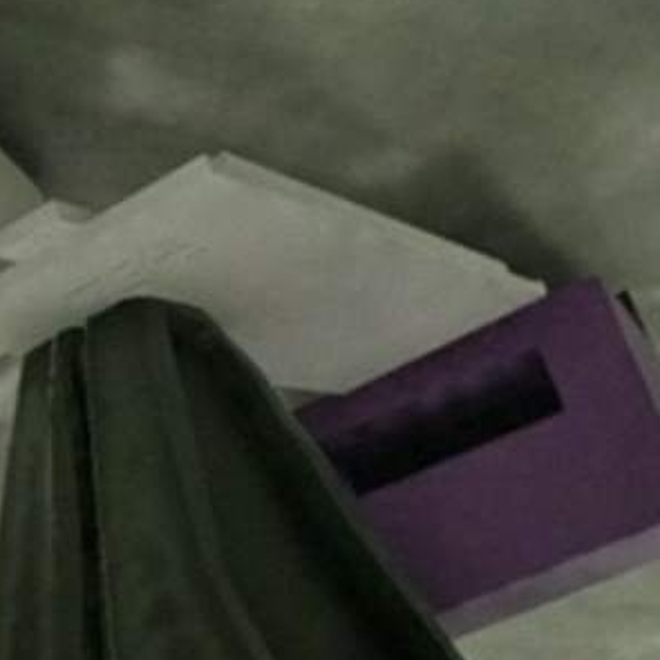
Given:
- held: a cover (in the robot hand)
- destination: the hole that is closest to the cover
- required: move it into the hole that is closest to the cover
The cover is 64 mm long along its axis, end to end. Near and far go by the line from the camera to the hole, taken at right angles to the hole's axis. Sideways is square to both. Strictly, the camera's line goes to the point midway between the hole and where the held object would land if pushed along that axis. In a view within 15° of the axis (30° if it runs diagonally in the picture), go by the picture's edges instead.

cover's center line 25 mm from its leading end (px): x=328, y=312
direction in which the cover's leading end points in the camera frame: [0.43, 0.13, 0.89]
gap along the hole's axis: 0.0017 m
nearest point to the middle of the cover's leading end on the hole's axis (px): x=418, y=430
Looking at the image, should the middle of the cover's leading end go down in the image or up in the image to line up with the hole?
down
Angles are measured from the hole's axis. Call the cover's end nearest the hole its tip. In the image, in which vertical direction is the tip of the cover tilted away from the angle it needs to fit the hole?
Up
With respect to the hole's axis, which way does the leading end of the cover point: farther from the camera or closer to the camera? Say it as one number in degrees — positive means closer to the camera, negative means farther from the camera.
4
